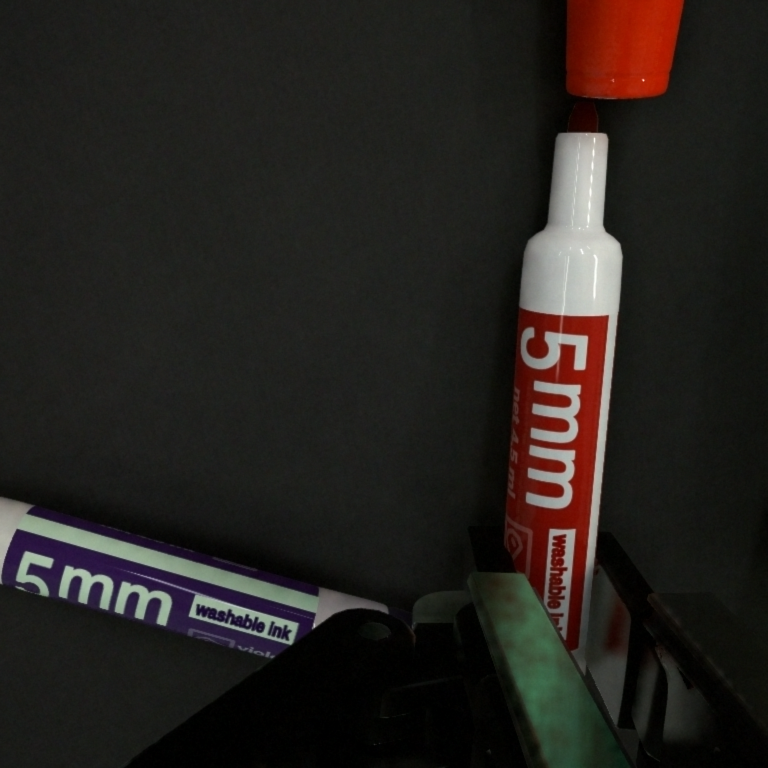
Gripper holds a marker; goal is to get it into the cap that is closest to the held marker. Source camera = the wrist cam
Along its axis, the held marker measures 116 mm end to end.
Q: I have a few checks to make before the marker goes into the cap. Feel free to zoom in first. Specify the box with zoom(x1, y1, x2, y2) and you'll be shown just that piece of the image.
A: zoom(420, 0, 680, 260)
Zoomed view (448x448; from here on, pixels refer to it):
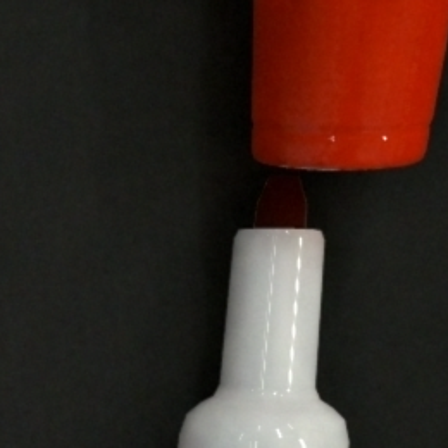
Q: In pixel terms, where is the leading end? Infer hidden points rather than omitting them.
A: (284, 176)
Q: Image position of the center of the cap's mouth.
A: (336, 159)
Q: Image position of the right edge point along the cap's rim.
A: (413, 159)
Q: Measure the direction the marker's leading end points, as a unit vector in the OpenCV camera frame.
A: [0.02, -0.97, -0.25]
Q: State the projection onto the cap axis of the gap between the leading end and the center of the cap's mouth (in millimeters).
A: 2.4
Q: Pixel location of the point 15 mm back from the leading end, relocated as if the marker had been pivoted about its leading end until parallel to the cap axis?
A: (271, 329)
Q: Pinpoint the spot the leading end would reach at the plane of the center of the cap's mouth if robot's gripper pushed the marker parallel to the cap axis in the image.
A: (286, 151)
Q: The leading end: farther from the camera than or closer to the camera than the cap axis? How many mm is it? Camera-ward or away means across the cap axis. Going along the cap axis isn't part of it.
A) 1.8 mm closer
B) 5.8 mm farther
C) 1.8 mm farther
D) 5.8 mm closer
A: B
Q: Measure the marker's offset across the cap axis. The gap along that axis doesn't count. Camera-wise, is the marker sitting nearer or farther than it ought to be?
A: farther
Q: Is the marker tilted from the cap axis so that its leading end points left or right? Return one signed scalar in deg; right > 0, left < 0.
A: -1
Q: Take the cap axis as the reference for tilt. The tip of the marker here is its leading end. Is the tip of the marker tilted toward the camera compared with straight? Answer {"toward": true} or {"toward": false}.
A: {"toward": false}
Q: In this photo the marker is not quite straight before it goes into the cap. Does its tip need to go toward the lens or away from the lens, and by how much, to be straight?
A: Toward the lens, 13°
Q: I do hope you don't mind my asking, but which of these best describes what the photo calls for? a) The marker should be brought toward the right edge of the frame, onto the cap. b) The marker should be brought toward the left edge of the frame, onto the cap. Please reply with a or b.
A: a
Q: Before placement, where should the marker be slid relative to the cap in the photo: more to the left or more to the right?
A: It should be slid more to the right.
